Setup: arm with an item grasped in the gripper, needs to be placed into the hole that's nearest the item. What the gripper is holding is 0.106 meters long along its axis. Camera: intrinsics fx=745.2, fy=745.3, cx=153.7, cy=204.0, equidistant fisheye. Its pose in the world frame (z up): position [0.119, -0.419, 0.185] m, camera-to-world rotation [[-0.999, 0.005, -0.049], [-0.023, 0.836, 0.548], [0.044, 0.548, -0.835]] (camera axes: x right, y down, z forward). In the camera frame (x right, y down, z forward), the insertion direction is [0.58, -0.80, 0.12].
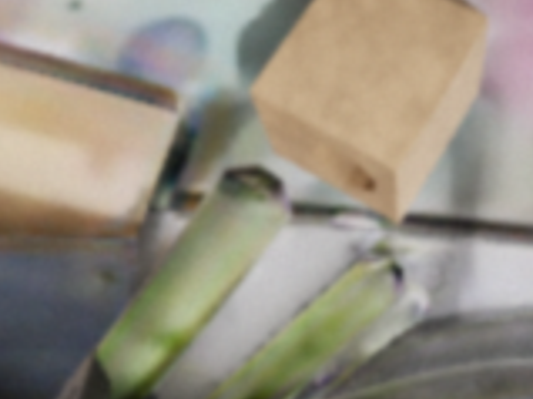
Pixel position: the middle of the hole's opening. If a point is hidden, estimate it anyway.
(342, 167)
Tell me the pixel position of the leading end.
(272, 173)
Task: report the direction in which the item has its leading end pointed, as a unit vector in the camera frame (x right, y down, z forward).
[0.57, -0.81, -0.14]
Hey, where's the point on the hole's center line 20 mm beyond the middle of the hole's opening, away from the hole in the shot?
(289, 246)
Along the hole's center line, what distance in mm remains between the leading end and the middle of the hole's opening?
12 mm
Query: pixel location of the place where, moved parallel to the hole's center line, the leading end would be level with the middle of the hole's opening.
(305, 125)
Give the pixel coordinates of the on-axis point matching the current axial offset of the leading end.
(311, 213)
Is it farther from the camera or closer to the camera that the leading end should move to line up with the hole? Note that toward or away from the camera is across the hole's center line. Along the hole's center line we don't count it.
Farther
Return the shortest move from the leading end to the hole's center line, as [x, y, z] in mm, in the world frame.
[-9.6, 10.4, -1.4]
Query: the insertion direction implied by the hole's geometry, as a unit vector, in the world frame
[-0.59, -0.62, -0.51]
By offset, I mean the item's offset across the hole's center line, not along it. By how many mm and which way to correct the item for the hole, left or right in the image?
11 mm right
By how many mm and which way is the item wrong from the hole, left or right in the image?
11 mm left
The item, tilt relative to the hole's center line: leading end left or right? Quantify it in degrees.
Right, 1 degree
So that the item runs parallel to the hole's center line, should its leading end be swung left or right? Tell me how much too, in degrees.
Left, 1 degree
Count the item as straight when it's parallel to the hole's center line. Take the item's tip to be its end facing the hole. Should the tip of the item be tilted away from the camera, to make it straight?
Yes
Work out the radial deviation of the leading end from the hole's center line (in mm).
14 mm
